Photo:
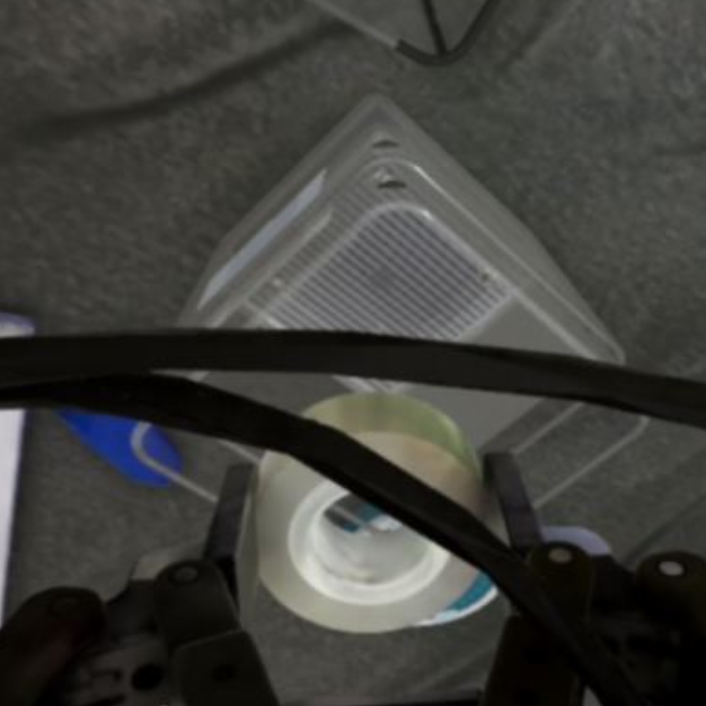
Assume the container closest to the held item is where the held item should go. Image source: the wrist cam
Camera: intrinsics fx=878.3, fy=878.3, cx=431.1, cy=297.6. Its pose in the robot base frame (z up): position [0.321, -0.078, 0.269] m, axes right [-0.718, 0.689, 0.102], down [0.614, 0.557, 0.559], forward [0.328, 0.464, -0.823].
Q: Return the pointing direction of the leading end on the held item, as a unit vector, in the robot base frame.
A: [0.13, 0.15, -0.98]
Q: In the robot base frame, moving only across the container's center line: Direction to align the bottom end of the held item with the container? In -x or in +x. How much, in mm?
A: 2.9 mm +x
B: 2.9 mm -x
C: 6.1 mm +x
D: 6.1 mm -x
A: D
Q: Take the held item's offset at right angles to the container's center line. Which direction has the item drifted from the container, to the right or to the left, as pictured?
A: It has drifted to the left.
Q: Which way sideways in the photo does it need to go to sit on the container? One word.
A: right
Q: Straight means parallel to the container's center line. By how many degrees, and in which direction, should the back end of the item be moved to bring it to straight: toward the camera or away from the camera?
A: 11.6°, away from the camera
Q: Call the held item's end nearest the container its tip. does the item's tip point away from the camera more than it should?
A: yes
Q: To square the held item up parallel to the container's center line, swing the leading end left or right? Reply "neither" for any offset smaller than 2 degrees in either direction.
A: neither
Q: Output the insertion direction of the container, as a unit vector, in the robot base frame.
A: [0.00, 0.00, -1.00]
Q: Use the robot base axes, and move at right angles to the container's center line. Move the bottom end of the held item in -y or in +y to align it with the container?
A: +y
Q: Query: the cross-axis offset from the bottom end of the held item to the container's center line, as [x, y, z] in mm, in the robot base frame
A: [-6.1, 5.0, 0.0]
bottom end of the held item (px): (370, 490)
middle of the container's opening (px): (398, 433)
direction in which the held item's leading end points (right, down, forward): [-0.09, -0.38, 0.92]
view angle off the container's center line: 43.0 degrees
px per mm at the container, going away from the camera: 2.9
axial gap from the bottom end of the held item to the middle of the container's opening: 18.5 mm
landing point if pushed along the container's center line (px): (367, 437)
